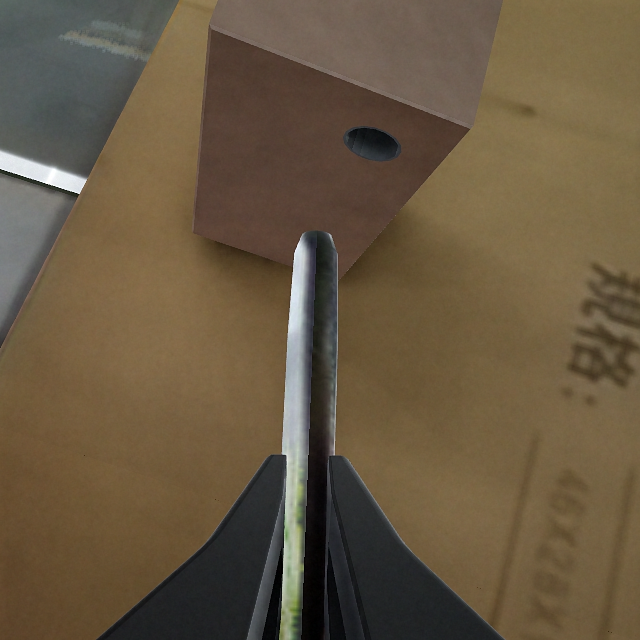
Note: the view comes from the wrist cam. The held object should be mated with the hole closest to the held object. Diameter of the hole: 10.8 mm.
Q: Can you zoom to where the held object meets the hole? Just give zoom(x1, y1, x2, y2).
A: zoom(140, 20, 490, 370)
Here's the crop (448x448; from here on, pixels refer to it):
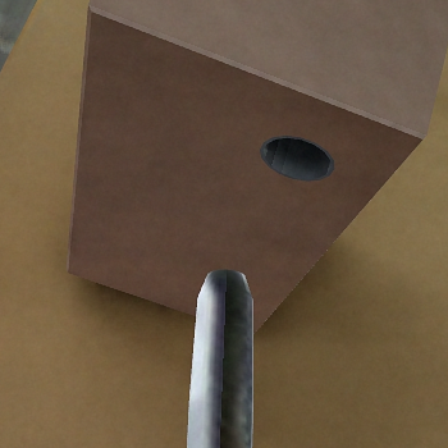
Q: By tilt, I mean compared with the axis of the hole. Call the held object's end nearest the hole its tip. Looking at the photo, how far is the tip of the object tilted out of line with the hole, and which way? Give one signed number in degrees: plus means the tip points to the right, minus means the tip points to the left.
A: -13°
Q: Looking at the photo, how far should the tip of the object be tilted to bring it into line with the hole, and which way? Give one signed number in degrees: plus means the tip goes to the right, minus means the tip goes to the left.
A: 13°
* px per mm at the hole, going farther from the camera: 3.5
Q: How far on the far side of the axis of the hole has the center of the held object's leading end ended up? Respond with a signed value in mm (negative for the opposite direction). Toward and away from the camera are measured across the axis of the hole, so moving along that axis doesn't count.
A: 2
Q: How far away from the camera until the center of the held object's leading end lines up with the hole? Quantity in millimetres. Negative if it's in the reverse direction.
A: -2
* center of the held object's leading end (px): [226, 274]
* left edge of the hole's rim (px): [263, 149]
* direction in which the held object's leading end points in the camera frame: [0.03, -0.96, 0.29]
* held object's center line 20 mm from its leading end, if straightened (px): [189, 396]
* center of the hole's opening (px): [297, 159]
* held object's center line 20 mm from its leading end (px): [221, 401]
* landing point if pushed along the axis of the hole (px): [261, 155]
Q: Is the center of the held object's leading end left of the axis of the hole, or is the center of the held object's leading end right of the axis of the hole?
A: left
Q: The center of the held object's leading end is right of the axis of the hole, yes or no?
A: no
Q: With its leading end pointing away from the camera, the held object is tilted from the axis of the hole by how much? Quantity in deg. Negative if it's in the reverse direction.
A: 1
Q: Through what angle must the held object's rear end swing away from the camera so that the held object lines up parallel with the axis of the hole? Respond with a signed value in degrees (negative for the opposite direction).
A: 1
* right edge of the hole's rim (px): [330, 169]
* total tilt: 13°
